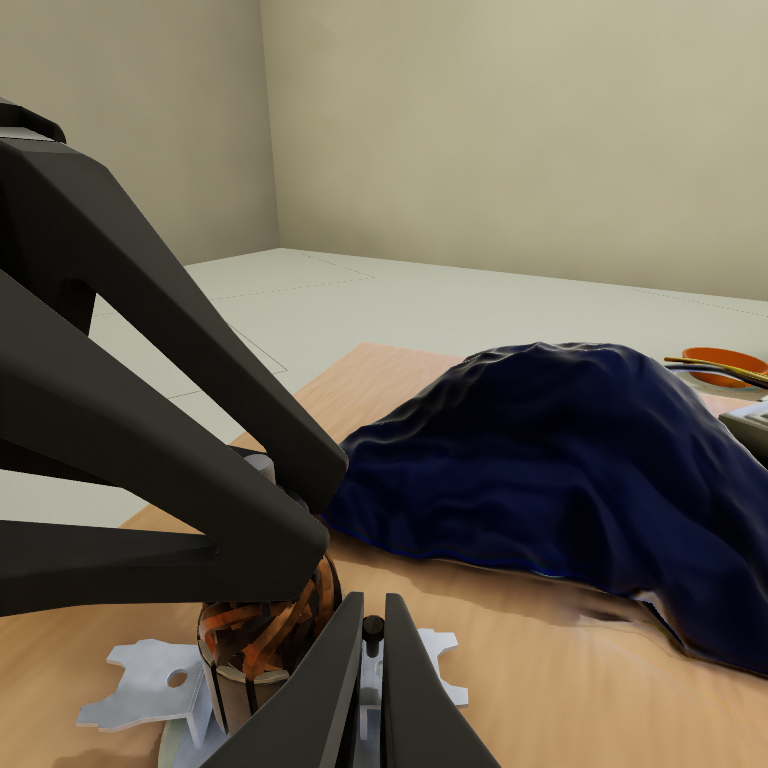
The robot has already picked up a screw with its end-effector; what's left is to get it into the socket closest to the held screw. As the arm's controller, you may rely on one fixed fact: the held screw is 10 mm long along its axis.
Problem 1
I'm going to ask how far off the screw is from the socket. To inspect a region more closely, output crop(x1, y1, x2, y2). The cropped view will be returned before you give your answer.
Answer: crop(310, 590, 430, 710)
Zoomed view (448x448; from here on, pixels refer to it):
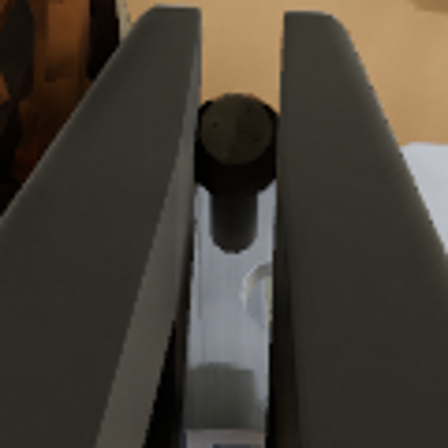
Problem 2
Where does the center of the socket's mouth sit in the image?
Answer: (278, 294)
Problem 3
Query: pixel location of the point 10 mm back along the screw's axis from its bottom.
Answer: (235, 128)
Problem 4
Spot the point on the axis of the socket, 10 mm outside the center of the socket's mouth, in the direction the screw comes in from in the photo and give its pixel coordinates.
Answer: (280, 182)
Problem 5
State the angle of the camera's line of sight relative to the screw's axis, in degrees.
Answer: 29.9
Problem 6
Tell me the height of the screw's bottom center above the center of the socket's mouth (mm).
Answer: 7.7
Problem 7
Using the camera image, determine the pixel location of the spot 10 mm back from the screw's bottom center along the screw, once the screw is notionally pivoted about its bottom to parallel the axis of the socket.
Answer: (233, 113)
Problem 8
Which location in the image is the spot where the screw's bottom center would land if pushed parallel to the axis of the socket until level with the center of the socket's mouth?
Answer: (234, 320)
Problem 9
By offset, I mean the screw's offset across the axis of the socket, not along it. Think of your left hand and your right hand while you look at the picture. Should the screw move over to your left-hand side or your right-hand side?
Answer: It should move over to the right-hand side.
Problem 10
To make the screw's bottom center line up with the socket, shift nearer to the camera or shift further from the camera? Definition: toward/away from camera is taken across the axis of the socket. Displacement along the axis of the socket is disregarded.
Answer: further
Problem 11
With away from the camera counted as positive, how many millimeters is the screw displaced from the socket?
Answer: -1.6 mm
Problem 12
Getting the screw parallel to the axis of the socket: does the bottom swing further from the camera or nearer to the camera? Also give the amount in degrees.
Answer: 5.0° nearer
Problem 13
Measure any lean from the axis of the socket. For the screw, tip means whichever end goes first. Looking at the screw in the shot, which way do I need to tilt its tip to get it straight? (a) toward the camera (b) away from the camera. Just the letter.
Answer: a
